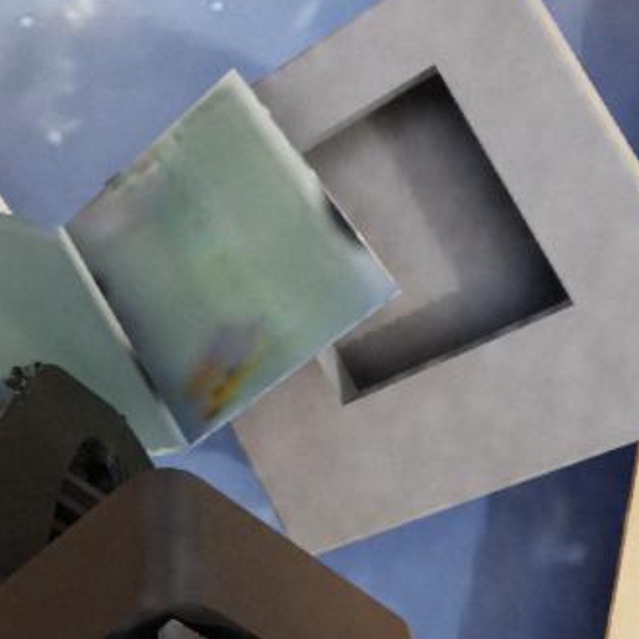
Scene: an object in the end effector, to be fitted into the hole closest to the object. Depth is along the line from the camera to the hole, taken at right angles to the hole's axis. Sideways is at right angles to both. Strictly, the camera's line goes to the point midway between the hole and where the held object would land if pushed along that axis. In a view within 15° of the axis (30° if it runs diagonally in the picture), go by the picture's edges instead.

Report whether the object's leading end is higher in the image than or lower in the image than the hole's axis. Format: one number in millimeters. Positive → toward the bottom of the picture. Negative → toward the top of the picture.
-7.7
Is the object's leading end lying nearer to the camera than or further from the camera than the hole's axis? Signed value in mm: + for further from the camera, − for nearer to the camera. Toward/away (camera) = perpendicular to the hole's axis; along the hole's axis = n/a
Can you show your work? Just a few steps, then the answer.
Leading end at (212, 260), hole at (386, 242)
Gap along the axis ≈ 30.2 mm
Pushed straight in, it lands at (277, 239)
Its miss has a component of 100.2 px further from the camera
Scale that way ≈ 5.32 px/mm
Offset = 100.2 / 5.32 = 18.8 mm
So: 18.8
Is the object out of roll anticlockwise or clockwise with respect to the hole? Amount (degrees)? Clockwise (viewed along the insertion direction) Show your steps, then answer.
Across its leading end, its midline runs from (120, 338) to (315, 174)
Matched to the hole, that would run from (110, 317) to (328, 196)
So it's rolled about 11° anticlockwise
So: anticlockwise, 11°
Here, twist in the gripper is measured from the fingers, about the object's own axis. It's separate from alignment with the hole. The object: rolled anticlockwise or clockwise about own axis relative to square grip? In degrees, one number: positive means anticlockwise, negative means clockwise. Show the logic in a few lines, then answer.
Across its leading end, its midline runs from (120, 338) to (315, 174)
Square in the fingers, that would run from (122, 341) to (312, 170)
So it's rolled about 2° clockwise
So: -2
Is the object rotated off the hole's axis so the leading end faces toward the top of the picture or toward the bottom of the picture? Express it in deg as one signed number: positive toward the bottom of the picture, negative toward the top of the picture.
14
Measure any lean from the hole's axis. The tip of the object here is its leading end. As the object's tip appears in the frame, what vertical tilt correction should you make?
Tip tilted up
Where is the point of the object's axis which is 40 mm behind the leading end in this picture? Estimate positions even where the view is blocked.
(66, 226)
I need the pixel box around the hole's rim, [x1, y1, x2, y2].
[227, 64, 574, 406]
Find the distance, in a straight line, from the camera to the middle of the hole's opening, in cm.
18.0 cm
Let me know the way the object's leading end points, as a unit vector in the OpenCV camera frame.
[0.56, 0.12, 0.82]
